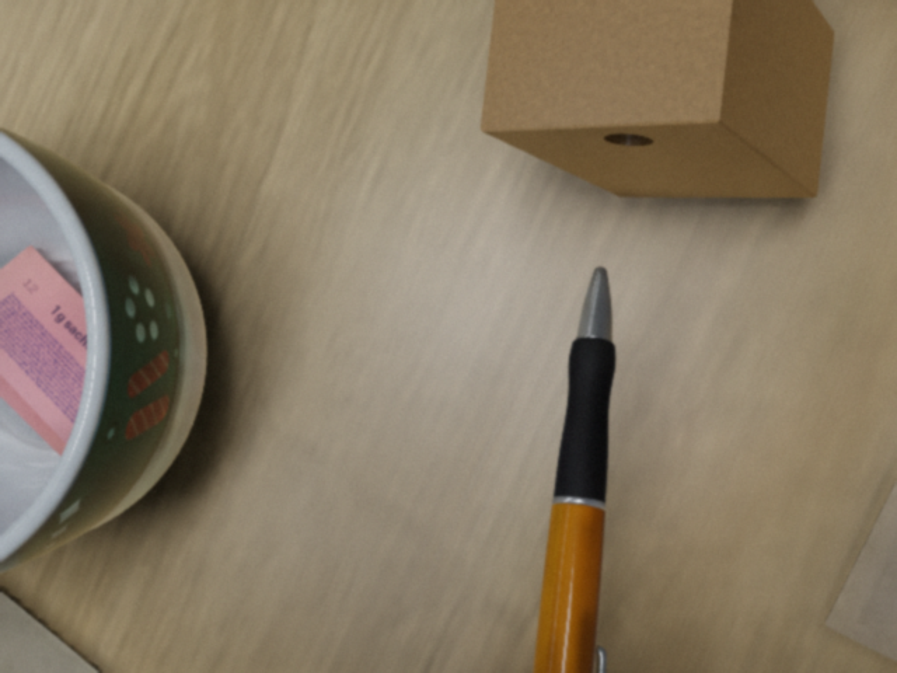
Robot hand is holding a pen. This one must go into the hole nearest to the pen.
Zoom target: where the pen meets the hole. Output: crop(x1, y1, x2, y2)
crop(410, 0, 850, 440)
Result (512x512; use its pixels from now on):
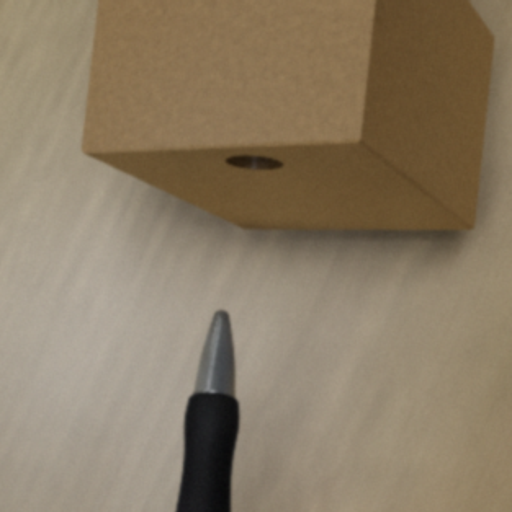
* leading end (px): (221, 312)
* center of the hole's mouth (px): (254, 162)
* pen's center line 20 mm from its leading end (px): (212, 411)
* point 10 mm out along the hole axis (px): (248, 214)
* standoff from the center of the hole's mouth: 29.3 mm
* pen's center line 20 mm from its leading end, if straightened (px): (210, 416)
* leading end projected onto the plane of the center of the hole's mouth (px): (238, 160)
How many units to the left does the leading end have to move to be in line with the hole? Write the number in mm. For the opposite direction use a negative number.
-3.0
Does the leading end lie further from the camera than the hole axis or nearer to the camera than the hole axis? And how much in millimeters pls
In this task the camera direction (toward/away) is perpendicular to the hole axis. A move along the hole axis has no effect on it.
0.7 mm nearer
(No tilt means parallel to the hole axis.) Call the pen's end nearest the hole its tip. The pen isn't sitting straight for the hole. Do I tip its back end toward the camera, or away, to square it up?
Away
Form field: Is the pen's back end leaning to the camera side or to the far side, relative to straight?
The back end leans 15.4° to the camera side.
